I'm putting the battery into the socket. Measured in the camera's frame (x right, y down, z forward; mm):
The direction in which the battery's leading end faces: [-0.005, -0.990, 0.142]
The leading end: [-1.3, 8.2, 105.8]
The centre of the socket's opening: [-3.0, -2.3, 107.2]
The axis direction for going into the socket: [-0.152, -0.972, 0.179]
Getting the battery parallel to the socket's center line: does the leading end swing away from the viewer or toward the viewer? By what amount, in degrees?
away, 2.3°

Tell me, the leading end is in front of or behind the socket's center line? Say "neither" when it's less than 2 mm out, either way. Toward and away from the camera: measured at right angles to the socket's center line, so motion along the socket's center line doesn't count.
neither

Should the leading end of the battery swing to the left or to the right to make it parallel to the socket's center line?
left

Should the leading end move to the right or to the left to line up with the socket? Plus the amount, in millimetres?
0 mm
